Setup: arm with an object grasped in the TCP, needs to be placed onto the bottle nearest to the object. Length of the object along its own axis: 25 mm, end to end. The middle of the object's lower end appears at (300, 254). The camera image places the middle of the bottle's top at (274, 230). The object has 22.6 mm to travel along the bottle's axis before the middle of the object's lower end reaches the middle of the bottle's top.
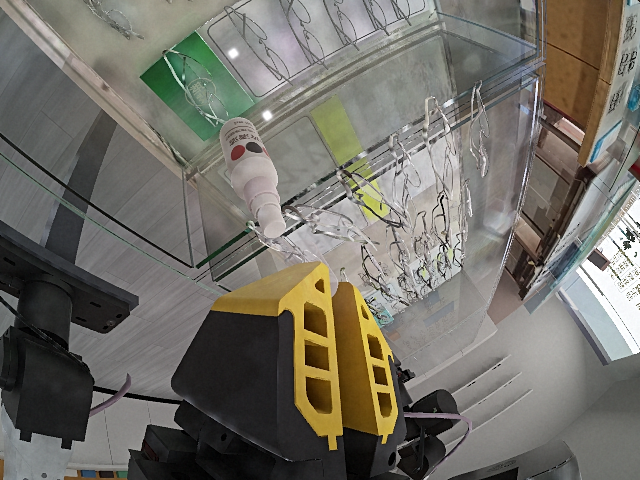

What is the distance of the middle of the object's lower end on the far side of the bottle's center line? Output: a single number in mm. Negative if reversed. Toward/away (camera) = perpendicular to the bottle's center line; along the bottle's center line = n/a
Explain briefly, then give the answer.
Leading end at (300, 254), bottle at (274, 230)
Gap along the axis ≈ 22.6 mm
Pushed straight on, it lands at (285, 221)
Its miss has a component of 3.4 px toward the camera
Scale that way ≈ 1.35 px/mm
Offset = 3.4 / 1.35 = 2.5 mm
Final answer: -2.5
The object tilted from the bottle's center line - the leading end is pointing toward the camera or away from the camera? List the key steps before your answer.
If it were straight, the object would be seen about 54° from end-on
It's seen about 42° from end-on
Its back end leans 54 - 42 = 12° toward the camera, so its leading end points away from the camera
Final answer: away
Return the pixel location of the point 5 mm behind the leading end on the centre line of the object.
(304, 261)
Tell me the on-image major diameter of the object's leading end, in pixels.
36 px
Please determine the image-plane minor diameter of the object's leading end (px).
27 px
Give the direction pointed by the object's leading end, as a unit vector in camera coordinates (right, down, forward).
[-0.37, -0.54, 0.75]
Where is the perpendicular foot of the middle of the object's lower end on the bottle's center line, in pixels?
(288, 263)
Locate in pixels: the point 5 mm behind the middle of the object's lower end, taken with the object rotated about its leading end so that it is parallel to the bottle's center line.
(304, 263)
